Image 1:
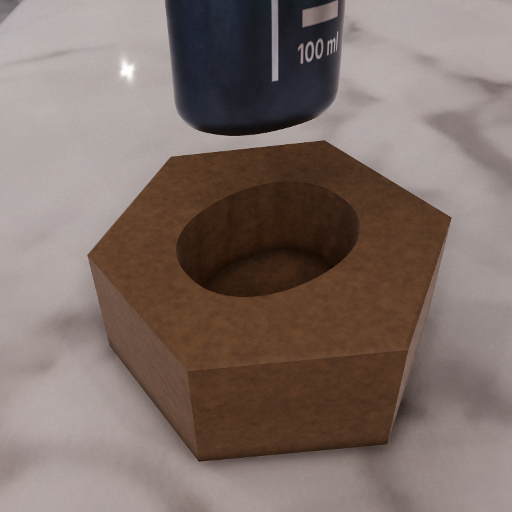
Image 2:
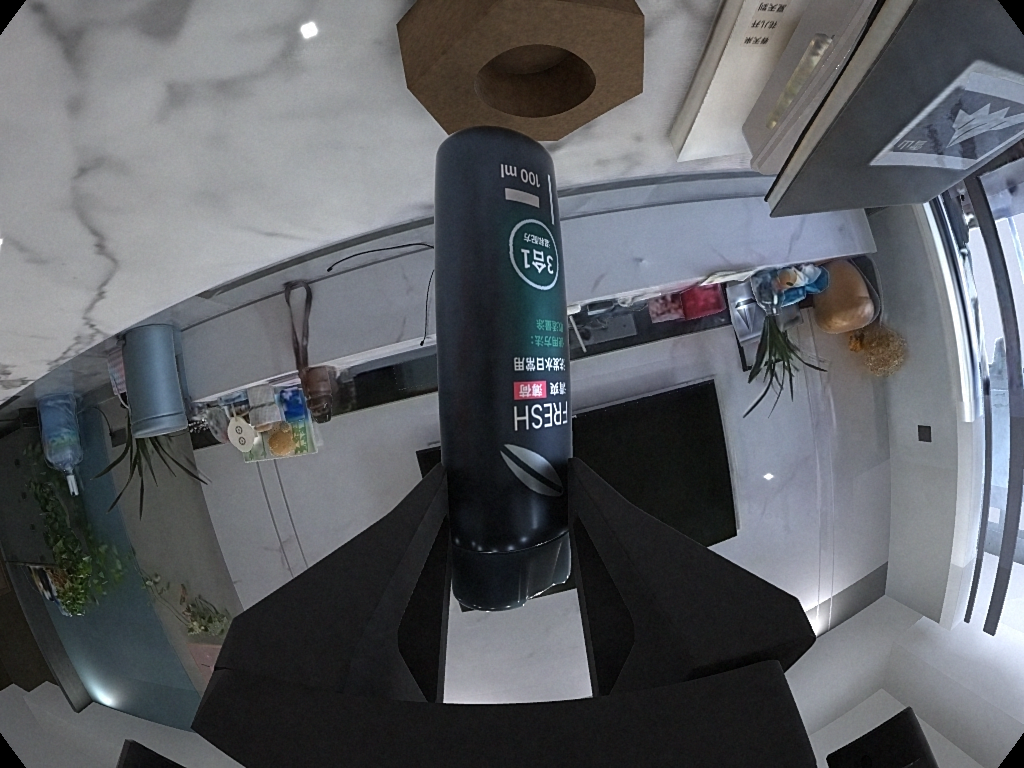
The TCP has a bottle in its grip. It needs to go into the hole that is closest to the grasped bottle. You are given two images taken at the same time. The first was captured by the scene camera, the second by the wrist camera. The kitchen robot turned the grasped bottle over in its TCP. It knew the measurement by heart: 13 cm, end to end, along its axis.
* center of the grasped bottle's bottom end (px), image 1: (256, 113)
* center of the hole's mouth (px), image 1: (268, 234)
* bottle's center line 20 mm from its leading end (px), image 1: (257, 20)
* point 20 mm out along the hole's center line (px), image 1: (268, 159)
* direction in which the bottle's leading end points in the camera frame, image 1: [0.05, 0.84, 0.53]
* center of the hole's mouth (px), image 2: (538, 84)
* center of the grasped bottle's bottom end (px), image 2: (496, 150)
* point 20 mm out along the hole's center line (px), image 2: (554, 132)
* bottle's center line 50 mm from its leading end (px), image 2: (502, 308)
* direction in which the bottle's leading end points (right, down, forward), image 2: [-0.04, -1.00, 0.00]
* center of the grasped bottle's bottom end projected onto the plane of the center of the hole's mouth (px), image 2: (482, 102)
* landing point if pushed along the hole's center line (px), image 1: (256, 184)
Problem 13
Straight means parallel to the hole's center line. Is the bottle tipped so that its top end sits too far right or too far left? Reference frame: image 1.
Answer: right
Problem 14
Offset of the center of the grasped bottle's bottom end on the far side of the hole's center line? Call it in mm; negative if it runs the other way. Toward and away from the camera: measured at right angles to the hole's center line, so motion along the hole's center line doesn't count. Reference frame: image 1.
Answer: 18.4
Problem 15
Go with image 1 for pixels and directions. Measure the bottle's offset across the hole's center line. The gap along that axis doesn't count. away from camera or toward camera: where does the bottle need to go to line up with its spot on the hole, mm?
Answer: toward camera, 18.4 mm
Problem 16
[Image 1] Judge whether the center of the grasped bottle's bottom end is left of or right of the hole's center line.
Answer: left
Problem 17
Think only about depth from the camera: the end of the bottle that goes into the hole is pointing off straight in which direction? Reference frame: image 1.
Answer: Toward the camera
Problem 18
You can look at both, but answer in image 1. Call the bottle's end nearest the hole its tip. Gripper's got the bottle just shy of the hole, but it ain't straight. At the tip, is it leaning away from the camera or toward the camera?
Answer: Toward
